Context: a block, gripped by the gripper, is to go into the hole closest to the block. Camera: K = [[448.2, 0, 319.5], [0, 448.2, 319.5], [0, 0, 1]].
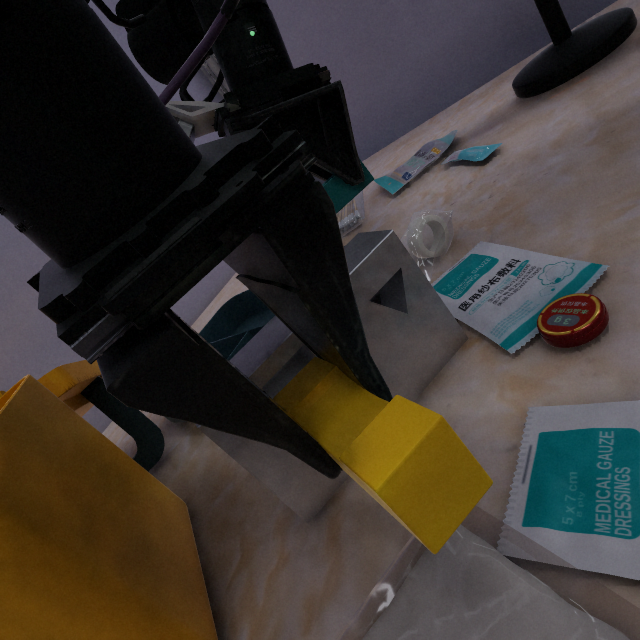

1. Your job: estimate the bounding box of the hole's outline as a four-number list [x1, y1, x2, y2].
[261, 343, 344, 430]

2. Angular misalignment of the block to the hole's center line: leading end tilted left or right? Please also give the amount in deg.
right, 1°

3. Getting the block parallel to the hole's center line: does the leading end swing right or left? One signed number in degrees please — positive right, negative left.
-1

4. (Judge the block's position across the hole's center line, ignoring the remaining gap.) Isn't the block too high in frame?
Yes

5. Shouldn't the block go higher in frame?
No

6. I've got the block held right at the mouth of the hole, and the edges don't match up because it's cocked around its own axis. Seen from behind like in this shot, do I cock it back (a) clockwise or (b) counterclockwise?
b

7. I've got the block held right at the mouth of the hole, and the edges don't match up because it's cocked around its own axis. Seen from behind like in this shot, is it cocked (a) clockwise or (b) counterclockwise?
a

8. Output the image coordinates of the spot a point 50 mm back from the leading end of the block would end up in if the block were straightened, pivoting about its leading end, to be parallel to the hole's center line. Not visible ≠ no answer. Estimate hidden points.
(383, 449)

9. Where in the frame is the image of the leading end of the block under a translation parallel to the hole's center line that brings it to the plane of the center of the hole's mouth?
(292, 383)

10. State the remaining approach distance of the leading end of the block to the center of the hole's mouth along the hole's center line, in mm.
24.0 mm

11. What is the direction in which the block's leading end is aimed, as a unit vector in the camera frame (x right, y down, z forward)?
[-0.39, -0.11, 0.91]

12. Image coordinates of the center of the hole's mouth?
(304, 387)

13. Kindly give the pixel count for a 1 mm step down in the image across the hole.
2.2

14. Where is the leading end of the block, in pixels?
(314, 399)

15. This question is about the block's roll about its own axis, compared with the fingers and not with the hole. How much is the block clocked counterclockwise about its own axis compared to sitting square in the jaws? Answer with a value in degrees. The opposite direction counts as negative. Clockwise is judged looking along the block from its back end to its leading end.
-1

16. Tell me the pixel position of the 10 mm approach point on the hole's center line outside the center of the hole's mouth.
(313, 394)

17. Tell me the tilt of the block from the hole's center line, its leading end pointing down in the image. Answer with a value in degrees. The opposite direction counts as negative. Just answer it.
1
